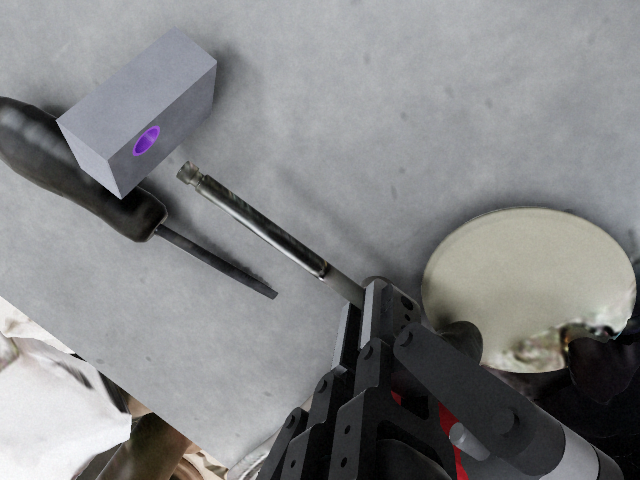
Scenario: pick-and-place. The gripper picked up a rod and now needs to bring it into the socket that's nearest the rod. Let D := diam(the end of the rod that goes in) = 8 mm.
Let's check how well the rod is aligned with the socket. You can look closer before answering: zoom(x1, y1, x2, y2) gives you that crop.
zoom(110, 80, 250, 220)
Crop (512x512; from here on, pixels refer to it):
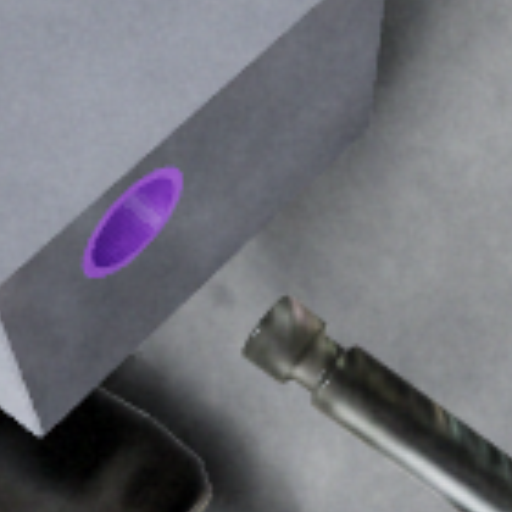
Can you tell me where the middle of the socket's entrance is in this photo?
(133, 223)
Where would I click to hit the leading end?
(263, 324)
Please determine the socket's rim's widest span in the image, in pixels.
114 px
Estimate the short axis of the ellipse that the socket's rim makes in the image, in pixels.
43 px
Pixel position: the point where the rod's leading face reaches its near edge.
(259, 320)
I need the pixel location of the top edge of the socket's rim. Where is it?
(170, 179)
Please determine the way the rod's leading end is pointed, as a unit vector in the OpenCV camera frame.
[-0.79, -0.58, -0.20]
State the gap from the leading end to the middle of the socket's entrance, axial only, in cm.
1.6 cm
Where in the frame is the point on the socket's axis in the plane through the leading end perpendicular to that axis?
(262, 327)
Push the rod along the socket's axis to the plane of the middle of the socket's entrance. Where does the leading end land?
(134, 219)
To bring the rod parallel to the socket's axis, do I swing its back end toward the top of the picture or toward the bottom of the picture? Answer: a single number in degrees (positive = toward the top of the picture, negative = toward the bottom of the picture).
-3
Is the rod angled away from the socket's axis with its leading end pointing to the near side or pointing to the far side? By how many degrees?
near side, 7°
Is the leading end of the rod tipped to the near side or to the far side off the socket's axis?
near side
